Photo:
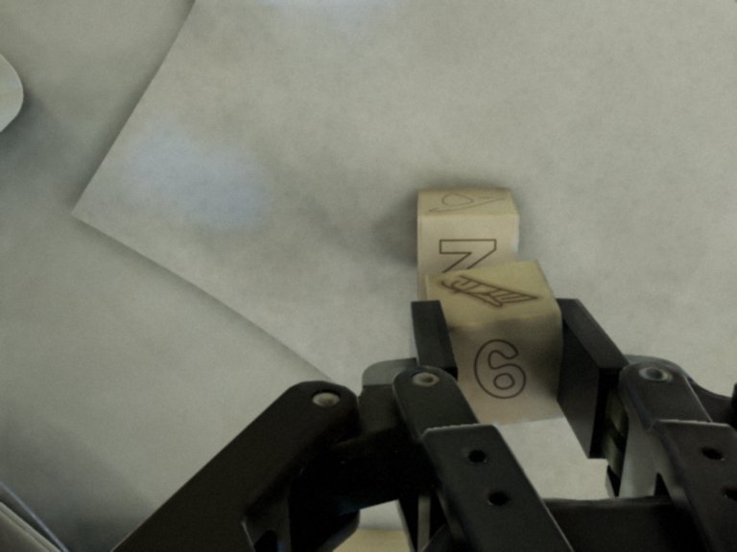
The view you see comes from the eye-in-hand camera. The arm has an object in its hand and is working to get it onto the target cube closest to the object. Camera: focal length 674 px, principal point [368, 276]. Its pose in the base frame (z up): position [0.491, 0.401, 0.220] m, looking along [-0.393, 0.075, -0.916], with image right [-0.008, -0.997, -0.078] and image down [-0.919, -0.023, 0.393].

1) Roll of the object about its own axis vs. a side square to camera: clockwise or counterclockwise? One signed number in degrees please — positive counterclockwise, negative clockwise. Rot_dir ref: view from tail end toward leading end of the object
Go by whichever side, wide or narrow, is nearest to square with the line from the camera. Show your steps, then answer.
Across its leading end, its midline runs from [431, 322] to [540, 307]
Square to the camera, that would run from [433, 327] to [539, 302]
So it's rolled about 6° clockwise
So: -6
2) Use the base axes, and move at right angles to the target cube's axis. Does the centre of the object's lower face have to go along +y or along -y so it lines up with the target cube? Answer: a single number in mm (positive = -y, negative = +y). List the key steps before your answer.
Move right ≈ -2.6 mm, along [0.20, -0.98, 0.00]
Move farther from the camera ≈ -8.0 mm, along [-0.98, -0.20, 0.00]
y: -2.6 × -0.98 + -8.0 × -0.2 = 4.1 mm
So: -4.1
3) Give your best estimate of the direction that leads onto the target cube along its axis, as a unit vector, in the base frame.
[0.00, 0.00, -1.00]
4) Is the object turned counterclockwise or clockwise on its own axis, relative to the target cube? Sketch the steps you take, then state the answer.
Across its leading end, its midline runs from [431, 322] to [540, 307]
Matched to the target cube, that would run from [431, 316] to [540, 314]
So it's rolled about 8° counterclockwise
So: counterclockwise
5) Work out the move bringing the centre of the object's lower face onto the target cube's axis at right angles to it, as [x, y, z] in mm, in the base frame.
[7.3, 4.2, 0.0]
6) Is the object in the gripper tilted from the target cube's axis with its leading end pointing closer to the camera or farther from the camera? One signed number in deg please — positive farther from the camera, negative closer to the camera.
-2
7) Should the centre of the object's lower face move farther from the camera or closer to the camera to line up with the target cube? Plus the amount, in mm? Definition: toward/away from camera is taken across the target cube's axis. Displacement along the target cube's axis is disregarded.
8.0 mm closer
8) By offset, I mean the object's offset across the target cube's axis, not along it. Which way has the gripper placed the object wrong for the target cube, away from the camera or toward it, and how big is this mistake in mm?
Away from the camera, 8.0 mm.
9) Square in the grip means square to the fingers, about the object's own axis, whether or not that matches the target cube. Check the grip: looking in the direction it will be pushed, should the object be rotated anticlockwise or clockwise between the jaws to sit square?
It should be rotated clockwise between the jaws.
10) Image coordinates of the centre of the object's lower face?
[485, 315]
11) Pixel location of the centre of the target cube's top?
[467, 262]
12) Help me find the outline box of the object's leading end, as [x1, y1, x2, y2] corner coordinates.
[424, 258, 544, 367]
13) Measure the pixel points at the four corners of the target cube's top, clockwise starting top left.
[416, 215], [520, 214], [515, 307], [417, 307]
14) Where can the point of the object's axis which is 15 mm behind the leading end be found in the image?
[492, 343]
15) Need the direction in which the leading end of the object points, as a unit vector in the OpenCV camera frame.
[0.04, -0.42, 0.91]
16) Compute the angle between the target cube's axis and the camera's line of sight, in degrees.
22
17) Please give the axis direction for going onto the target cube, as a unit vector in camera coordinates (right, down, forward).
[0.08, -0.39, 0.92]
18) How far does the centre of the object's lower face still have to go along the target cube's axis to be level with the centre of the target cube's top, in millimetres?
20.3 mm
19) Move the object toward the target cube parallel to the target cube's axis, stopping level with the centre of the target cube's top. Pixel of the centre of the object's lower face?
[480, 285]
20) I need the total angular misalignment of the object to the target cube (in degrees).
3
